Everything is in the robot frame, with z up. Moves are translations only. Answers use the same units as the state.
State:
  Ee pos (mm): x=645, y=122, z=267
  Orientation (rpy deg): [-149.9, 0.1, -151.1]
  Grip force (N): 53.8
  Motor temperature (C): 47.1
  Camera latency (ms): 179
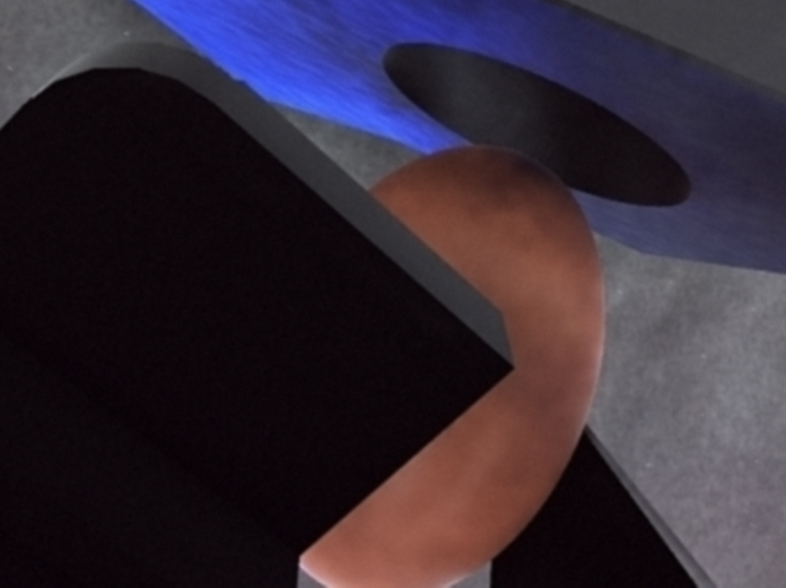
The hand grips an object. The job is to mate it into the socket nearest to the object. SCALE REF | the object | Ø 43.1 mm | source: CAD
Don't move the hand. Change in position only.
x=0, y=0, z=0
